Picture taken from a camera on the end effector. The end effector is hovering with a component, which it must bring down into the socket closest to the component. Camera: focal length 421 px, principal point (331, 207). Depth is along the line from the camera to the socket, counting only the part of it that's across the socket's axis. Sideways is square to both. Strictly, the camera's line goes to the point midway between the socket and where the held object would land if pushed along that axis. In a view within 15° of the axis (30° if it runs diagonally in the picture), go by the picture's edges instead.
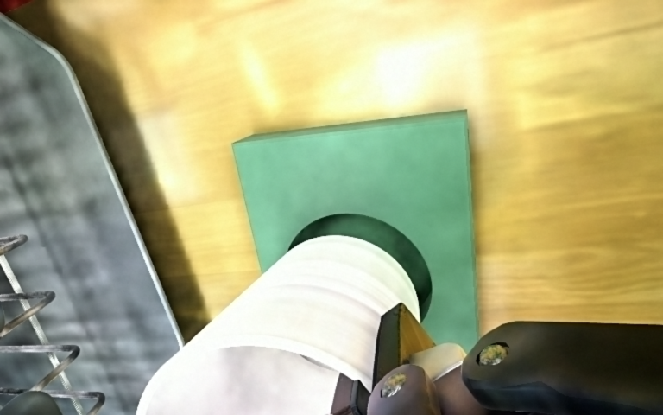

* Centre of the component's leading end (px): (340, 306)
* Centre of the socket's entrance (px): (354, 283)
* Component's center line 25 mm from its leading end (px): (328, 339)
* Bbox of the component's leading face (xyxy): [268, 234, 418, 373]
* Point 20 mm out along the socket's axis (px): (342, 308)
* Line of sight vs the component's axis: 30 deg
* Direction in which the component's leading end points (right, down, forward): [0.21, -0.25, 0.95]
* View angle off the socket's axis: 34 deg
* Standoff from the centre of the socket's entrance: 16 mm
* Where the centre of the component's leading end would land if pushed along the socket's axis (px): (350, 287)
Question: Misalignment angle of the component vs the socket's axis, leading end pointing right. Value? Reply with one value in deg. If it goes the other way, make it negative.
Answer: -2
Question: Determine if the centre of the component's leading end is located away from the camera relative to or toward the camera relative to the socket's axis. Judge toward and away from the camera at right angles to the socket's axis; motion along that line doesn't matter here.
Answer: Away
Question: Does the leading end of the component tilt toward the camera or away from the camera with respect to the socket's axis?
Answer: Away
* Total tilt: 8 deg
